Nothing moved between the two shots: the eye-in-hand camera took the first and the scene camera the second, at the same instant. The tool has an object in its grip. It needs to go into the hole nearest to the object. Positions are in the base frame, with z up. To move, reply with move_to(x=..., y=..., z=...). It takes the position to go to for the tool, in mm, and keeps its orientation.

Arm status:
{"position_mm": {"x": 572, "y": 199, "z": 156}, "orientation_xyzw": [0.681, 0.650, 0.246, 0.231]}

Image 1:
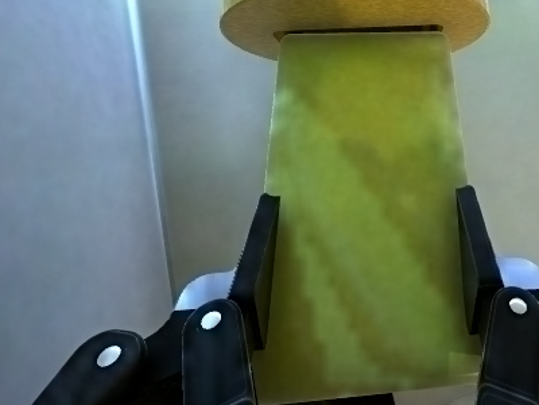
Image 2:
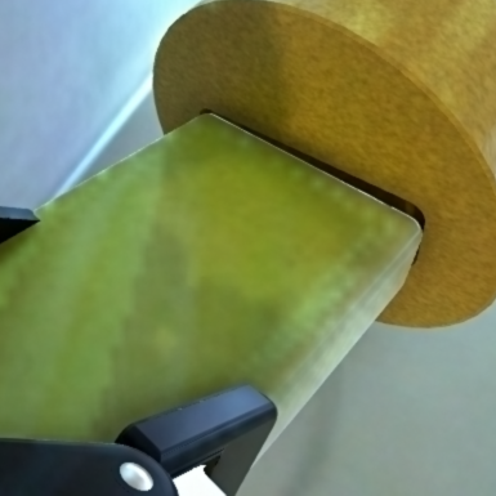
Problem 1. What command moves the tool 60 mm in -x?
move_to(x=512, y=199, z=156)
